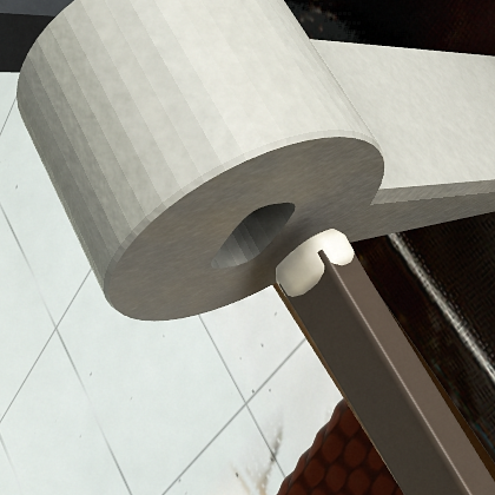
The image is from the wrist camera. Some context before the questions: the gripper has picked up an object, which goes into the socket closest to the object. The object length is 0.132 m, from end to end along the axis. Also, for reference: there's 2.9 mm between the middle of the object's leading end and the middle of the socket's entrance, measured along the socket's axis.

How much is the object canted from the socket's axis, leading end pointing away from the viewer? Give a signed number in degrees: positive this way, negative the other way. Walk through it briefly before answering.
If it were straight, the object would be seen about 69° from end-on
It's seen about 80° from end-on
Its rear end leans 80 - 69 = 11° away from the viewer, so its leading end points toward the viewer
Answer: -11
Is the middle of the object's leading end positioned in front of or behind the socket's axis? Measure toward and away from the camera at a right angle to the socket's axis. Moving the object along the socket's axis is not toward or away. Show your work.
Leading end at (302, 246), socket at (252, 236)
Gap along the axis ≈ 2.9 mm
Pushed straight in, it lands at (289, 224)
Its miss has a component of 7.8 px away from the viewer
Scale that way ≈ 3.68 px/mm
Offset = 7.8 / 3.68 = 2.1 mm
Answer: Behind
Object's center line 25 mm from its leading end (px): (429, 456)
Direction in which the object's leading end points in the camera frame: [-0.51, -0.84, 0.20]
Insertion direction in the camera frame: [-0.47, -0.79, 0.38]
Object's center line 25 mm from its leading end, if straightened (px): (426, 458)
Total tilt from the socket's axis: 11°
